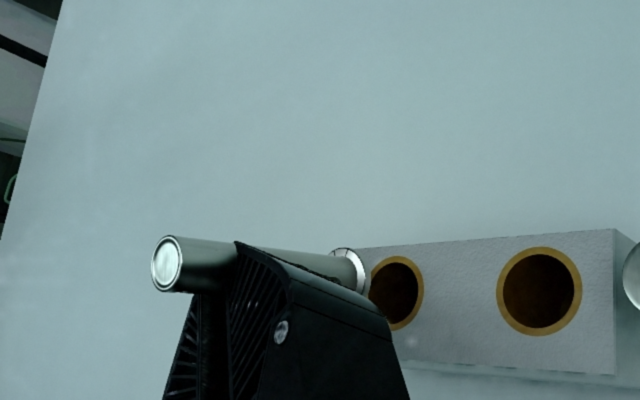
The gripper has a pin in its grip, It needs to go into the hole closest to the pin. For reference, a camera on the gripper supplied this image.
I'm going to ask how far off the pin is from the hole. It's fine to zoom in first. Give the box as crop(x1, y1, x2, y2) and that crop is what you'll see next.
crop(160, 30, 530, 400)
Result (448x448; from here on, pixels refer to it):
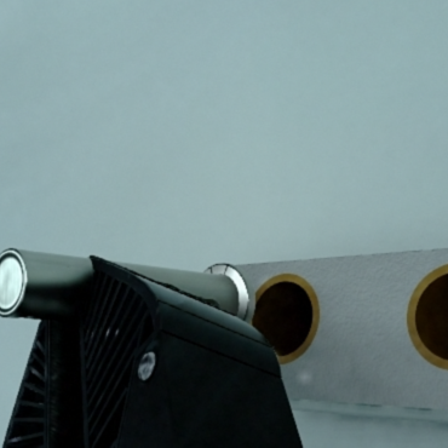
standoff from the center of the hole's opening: 23.0 mm
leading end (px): [226, 302]
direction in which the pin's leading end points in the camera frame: [0.70, 0.15, 0.70]
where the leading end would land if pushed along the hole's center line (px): [282, 319]
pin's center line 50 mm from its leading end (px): [64, 287]
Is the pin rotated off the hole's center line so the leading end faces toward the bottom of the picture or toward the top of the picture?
up
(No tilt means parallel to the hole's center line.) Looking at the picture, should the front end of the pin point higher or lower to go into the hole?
lower
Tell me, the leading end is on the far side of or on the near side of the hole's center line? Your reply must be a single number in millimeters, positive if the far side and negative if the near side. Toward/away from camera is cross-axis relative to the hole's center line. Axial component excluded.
-0.4
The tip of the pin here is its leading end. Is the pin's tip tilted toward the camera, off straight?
No.
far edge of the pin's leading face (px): [200, 294]
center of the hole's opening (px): [281, 318]
